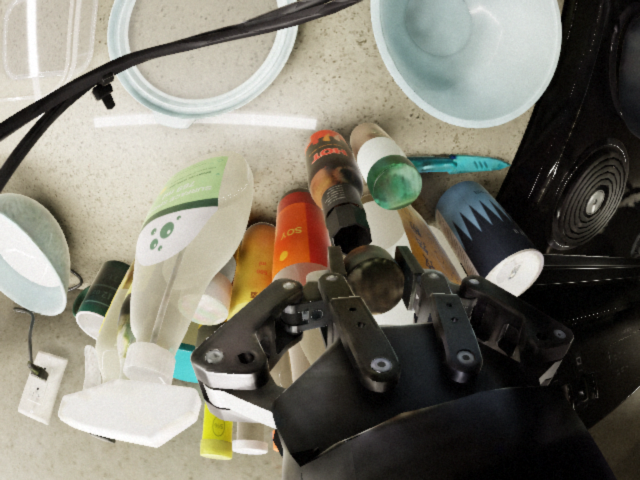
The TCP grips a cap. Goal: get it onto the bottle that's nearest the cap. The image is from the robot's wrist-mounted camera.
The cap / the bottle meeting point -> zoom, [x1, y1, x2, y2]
[280, 180, 410, 310]
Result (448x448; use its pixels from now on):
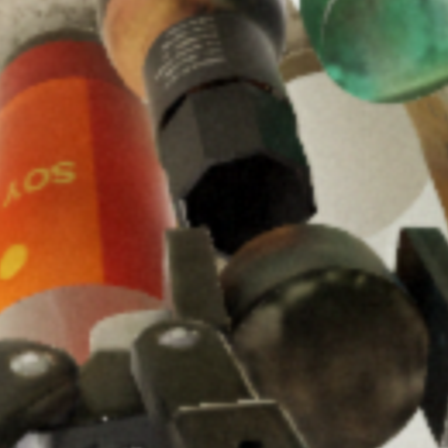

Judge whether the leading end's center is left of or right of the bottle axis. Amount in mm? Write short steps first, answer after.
Leading end at [302, 315], bottle at [246, 206]
Gap along the axis ≈ 25.1 mm
Pushed straight on, it lands at [275, 221]
Its miss has a component of 24.6 px right
Scale that way ≈ 5.25 px/mm
Offset = 24.6 / 5.25 = 4.7 mm
Answer: Right, 4.7 mm

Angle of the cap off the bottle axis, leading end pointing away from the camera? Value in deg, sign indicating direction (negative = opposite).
25

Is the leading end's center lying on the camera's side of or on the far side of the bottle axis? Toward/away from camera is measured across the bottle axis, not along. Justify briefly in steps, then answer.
Leading end at [302, 315], bottle at [246, 206]
Gap along the axis ≈ 25.1 mm
Pushed straight on, it lands at [275, 221]
Its miss has a component of 22.2 px away from the camera
Scale that way ≈ 3.89 px/mm
Offset = 22.2 / 3.89 = 5.7 mm
Answer: Far side

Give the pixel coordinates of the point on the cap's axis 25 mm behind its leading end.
[329, 375]

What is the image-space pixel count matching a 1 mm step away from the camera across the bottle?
4.0

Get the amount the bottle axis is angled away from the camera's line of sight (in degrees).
42 degrees

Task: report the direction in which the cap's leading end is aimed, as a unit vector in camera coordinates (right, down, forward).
[-0.01, -0.26, 0.96]

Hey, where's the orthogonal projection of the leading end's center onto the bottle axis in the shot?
[270, 301]
